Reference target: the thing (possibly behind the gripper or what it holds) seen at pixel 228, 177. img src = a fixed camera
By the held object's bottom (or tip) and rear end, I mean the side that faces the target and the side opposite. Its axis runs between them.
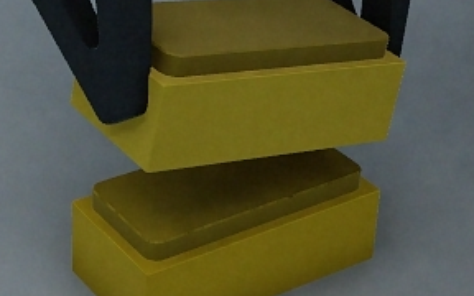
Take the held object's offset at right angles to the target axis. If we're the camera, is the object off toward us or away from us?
toward us
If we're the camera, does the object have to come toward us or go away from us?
away from us
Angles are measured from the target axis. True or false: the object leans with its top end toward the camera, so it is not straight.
False
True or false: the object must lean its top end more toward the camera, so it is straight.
True
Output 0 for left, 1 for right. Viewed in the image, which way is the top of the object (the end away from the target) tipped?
1
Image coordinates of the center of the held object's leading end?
(230, 122)
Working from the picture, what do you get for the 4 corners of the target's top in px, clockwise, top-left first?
(85, 184), (294, 117), (369, 169), (151, 246)
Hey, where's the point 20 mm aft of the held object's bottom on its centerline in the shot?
(248, 38)
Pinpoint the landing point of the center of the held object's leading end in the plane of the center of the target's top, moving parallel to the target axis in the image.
(226, 185)
